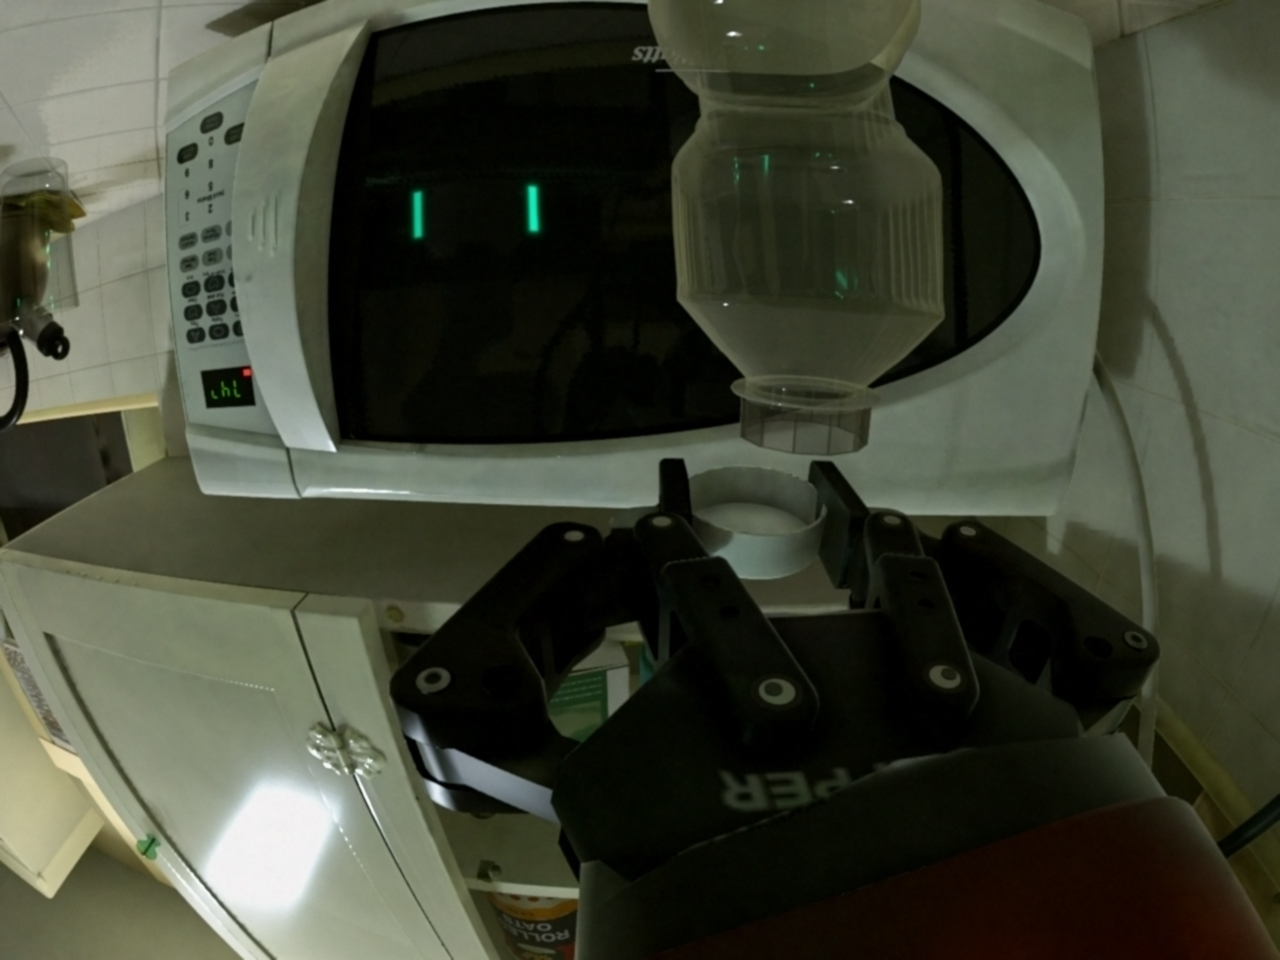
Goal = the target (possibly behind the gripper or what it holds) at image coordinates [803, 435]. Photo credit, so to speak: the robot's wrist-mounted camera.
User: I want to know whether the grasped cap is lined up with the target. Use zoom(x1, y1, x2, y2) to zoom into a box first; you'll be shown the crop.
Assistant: zoom(620, 260, 960, 600)
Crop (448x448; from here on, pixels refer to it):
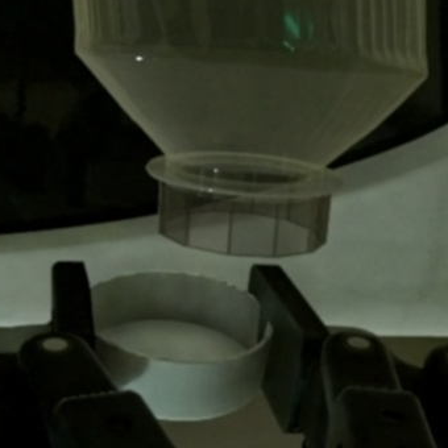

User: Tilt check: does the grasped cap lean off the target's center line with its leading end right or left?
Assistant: right

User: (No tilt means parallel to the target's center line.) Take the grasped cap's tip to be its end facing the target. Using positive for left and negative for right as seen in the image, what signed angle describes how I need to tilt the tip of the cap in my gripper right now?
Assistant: 3°

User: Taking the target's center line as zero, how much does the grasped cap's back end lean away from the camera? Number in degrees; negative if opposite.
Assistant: 6

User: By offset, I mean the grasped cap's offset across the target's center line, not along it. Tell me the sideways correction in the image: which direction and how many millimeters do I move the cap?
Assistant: Right, 11.9 mm
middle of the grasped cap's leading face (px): (177, 311)
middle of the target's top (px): (241, 231)
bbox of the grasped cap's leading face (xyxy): [80, 270, 272, 363]
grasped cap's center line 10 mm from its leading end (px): (172, 352)
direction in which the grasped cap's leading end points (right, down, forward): [0.01, -0.89, -0.45]
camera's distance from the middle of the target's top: 15.6 cm
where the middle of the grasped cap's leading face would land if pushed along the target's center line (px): (182, 230)
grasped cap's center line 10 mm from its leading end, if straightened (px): (173, 355)
